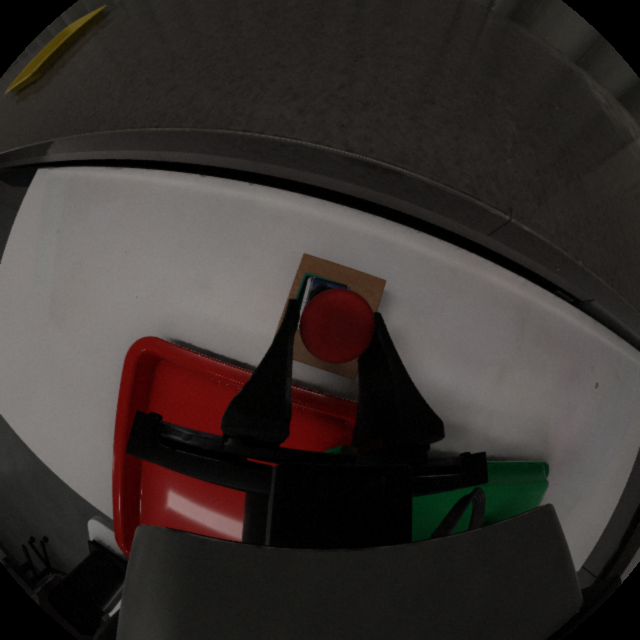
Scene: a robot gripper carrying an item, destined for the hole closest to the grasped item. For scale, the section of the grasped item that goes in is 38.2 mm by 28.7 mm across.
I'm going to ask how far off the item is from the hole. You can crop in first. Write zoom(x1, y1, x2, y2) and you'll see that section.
zoom(230, 210, 400, 380)
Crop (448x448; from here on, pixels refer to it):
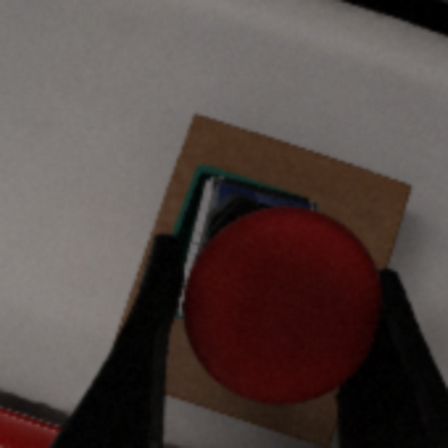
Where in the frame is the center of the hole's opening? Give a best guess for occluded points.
(228, 252)
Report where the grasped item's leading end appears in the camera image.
(240, 249)
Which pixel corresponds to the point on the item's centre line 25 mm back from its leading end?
(253, 265)
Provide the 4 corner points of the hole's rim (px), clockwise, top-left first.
(199, 169), (302, 203), (258, 337), (153, 302)
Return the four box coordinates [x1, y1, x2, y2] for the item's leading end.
[178, 180, 303, 316]
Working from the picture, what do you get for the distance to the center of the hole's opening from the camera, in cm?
21.2 cm
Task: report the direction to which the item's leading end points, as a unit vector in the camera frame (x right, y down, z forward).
[-0.12, -0.21, 0.97]
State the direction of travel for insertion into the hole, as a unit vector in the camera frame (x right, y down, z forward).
[0.00, 0.08, 1.00]
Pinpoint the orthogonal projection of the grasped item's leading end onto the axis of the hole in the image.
(227, 247)
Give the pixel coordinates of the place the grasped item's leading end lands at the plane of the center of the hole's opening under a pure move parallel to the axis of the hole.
(240, 253)
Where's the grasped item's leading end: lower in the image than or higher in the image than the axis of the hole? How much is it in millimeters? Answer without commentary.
0.5 mm lower
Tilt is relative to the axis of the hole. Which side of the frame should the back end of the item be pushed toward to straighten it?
Left
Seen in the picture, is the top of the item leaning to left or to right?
right
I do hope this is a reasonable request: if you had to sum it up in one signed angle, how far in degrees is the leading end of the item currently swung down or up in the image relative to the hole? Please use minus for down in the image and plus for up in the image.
+17°
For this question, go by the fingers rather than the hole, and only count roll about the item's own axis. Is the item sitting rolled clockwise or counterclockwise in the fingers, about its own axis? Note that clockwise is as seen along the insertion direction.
Clockwise
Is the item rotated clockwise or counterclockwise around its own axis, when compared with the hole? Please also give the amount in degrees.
5° counterclockwise
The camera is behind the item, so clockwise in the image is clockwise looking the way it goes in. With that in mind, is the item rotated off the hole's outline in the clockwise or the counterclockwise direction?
It's rotated off in the counterclockwise direction.
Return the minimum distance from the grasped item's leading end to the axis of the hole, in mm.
3.6
